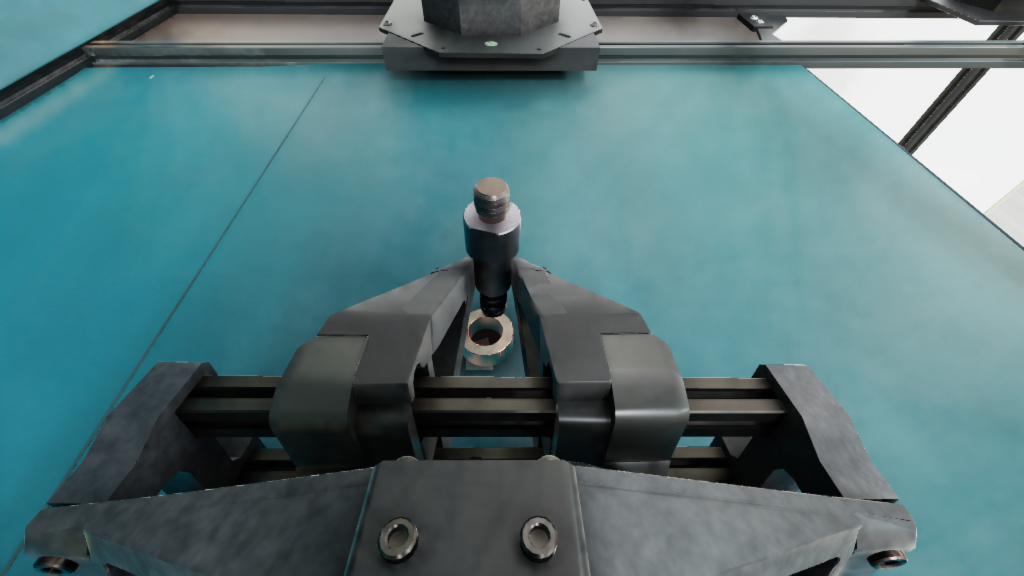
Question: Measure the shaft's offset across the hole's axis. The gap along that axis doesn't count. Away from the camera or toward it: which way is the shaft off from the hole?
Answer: away
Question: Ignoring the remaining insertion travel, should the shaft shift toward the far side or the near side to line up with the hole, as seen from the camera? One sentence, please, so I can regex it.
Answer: It should shift toward the near side.
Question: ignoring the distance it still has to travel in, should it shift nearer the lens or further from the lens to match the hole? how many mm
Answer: nearer the lens, 7.9 mm
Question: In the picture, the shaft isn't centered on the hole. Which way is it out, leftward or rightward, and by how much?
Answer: Rightward, 4.3 mm
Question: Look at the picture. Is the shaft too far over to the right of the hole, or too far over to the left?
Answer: right
